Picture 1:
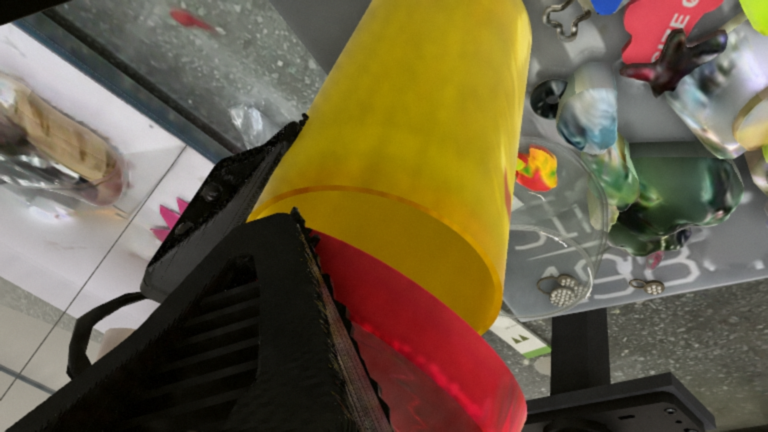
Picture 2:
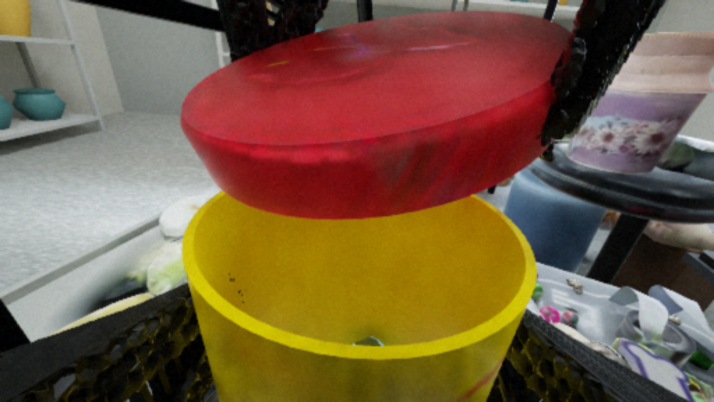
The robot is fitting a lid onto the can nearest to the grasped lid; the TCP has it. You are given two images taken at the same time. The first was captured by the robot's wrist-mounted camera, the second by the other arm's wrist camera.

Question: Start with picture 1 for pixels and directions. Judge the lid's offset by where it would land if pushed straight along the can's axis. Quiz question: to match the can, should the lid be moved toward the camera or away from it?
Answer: Away from it

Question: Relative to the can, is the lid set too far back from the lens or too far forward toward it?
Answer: Too far forward toward the lens, 13.6 mm.

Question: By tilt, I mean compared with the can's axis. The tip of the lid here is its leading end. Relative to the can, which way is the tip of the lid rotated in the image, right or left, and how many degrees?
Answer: Right, 17 degrees

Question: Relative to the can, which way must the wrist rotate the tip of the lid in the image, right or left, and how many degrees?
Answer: Left, 17 degrees

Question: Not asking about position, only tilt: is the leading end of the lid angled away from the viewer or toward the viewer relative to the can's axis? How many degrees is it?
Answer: toward, 11 degrees

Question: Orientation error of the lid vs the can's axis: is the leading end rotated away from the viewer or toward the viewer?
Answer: toward
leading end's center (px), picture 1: (367, 337)
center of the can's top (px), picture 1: (367, 283)
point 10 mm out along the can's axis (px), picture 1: (359, 309)
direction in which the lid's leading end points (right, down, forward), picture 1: [0.51, -0.71, 0.49]
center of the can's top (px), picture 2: (361, 213)
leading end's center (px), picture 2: (369, 104)
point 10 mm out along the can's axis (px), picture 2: (364, 178)
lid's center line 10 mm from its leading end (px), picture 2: (364, 66)
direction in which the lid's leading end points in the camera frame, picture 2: [0.16, 0.75, 0.65]
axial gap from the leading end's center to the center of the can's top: 25.9 mm
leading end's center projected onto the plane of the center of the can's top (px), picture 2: (362, 191)
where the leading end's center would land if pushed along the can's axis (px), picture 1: (388, 261)

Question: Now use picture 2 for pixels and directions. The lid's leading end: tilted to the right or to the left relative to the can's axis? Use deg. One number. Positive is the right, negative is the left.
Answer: 12
